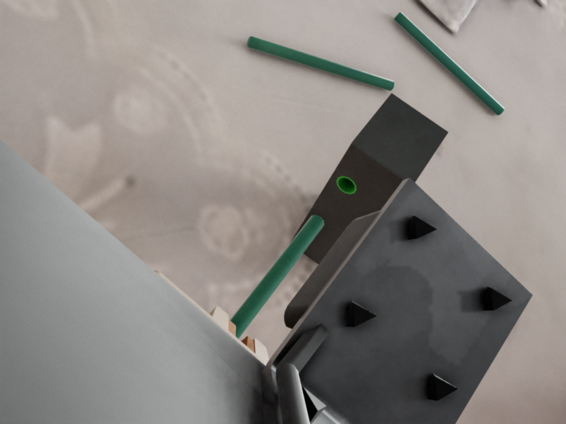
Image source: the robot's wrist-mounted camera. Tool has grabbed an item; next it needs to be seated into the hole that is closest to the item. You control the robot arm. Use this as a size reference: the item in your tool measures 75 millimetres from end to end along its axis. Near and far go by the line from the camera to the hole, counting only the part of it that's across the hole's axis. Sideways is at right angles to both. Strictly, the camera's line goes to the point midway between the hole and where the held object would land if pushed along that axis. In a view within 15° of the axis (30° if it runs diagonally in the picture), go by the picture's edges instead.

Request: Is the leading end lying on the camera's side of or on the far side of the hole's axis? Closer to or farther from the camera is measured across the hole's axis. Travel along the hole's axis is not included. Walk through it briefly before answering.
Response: Leading end at (317, 220), hole at (346, 185)
Gap along the axis ≈ 16.9 mm
Pushed straight in, it lands at (342, 188)
Its miss has a component of 4.8 px away from the camera
Scale that way ≈ 2.01 px/mm
Offset = 4.8 / 2.01 = 2.4 mm
Answer: Far side

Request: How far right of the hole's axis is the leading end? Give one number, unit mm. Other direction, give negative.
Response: -0.4

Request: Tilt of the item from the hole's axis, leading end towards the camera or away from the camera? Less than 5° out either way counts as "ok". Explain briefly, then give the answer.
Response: If it were straight, the item would be seen about 52° from end-on
It's seen about 53° from end-on
Its rear end leans 53 - 52 = 1° away from the camera, so its leading end points towards the camera
Answer: ok

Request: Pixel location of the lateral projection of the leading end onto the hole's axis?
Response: (321, 217)

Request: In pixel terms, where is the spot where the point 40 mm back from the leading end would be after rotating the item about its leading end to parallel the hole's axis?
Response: (249, 310)

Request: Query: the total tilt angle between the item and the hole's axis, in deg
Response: 1°
